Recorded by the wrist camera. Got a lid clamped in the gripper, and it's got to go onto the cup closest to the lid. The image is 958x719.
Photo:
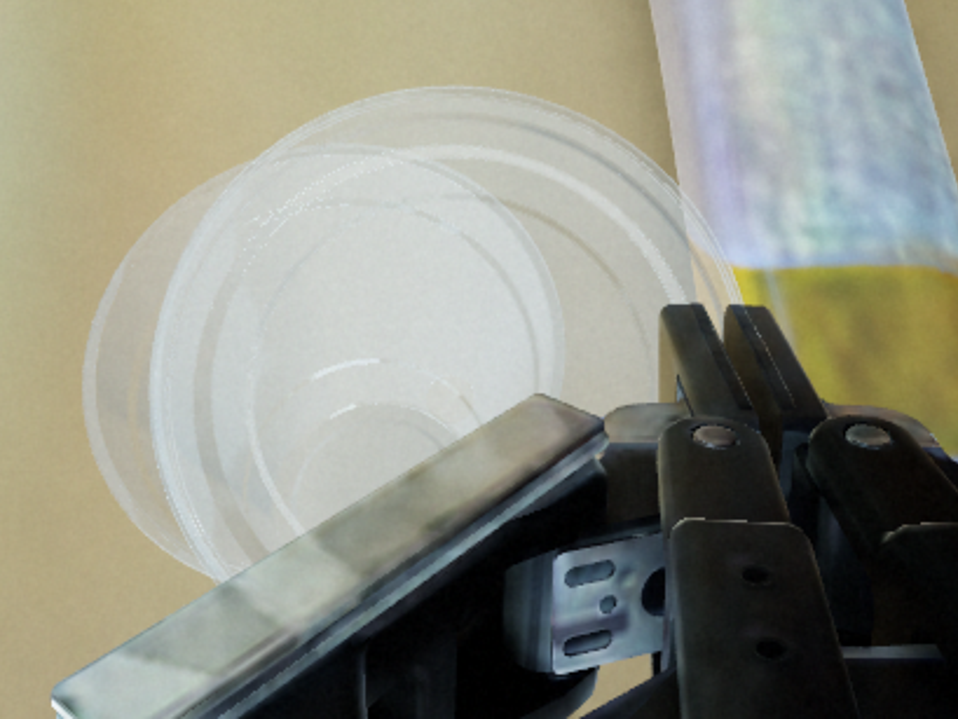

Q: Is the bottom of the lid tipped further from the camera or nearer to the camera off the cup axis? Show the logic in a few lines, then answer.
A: Bottom at (453, 387)
10 mm back along its center line: (449, 403)
If it were straight, that would be at (451, 363)
The difference has a component of 33.8 px nearer to the camera
At about 6.33 px/mm, that's 33.8 / 6.33 = 5.3 mm
Its tail end leans asin(5.3 / 10) = 32° that way, so its bottom points further from the camera
Answer: Further
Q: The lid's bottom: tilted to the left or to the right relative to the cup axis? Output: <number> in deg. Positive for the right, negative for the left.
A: 9
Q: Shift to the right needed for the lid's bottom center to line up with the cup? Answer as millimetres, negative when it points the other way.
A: -19.5
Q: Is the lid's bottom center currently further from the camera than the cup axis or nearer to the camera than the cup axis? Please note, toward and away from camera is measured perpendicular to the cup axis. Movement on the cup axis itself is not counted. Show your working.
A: Bottom at (453, 387), cup at (326, 342)
Gap along the axis ≈ 29.4 mm
Pushed straight on, it lands at (458, 447)
Its miss has a component of 133.7 px nearer to the camera
Scale that way ≈ 5.12 px/mm
Offset = 133.7 / 5.12 = 26.1 mm
Answer: Nearer
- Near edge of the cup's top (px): (373, 585)
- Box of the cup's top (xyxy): [81, 142, 565, 594]
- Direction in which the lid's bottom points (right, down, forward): [0.00, -0.02, 1.00]
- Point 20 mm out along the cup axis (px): (312, 296)
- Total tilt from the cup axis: 34 degrees
